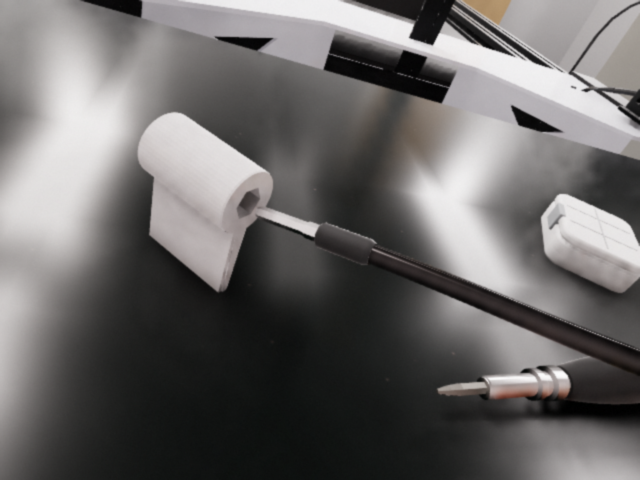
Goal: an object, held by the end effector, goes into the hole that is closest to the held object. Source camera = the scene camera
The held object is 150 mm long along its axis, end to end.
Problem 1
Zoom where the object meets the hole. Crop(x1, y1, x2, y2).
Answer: crop(190, 160, 340, 310)
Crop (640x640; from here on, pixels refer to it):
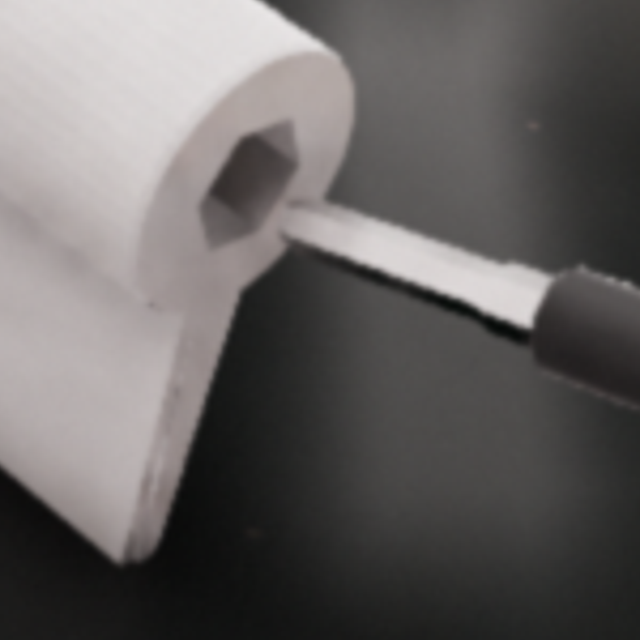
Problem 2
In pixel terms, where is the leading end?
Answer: [287, 219]
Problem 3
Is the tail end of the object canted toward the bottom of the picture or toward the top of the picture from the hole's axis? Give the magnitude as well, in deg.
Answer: 13.5° up
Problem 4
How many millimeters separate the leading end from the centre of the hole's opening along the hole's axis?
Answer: 2.3 mm
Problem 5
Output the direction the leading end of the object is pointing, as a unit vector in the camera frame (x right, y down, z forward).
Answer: [-0.87, -0.33, 0.36]
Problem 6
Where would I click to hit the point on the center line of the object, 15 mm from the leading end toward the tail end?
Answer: [479, 291]
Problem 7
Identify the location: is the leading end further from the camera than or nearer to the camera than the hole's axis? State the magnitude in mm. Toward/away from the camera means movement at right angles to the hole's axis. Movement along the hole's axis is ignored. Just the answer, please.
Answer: 2.7 mm further
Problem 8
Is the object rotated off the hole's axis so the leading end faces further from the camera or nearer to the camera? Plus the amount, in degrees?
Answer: 4.3° further
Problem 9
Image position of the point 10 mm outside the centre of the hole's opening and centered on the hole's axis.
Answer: [362, 267]
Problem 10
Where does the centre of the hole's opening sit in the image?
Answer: [250, 185]
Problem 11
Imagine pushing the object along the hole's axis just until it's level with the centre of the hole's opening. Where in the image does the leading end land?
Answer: [263, 201]
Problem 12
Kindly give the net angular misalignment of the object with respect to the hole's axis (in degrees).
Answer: 14.1
